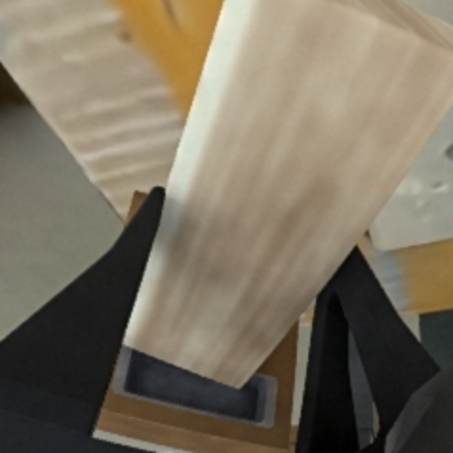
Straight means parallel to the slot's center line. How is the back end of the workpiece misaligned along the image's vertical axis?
Tilted up
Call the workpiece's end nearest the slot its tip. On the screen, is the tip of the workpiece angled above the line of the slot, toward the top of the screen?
No
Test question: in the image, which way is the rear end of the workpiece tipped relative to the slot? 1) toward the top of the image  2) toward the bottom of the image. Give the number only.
1
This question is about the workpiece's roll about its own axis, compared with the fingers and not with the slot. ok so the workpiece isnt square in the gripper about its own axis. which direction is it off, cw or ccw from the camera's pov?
cw
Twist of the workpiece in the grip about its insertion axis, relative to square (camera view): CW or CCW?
CW
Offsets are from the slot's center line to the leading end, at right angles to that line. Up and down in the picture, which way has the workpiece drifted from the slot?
Up
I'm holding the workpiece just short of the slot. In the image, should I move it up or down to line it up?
down
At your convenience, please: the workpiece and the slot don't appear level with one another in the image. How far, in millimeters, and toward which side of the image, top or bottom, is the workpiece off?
Toward the top, 12.5 mm
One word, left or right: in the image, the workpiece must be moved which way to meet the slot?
right
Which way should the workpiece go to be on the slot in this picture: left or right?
right
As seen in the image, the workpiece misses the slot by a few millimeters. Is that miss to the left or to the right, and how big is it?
To the left, 5.3 mm
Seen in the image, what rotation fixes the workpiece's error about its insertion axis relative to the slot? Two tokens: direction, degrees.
anticlockwise 9
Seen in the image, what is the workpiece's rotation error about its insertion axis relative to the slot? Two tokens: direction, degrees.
clockwise 9
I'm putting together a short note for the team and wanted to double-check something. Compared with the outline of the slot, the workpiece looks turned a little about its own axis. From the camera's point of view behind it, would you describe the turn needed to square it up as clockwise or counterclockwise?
Counterclockwise
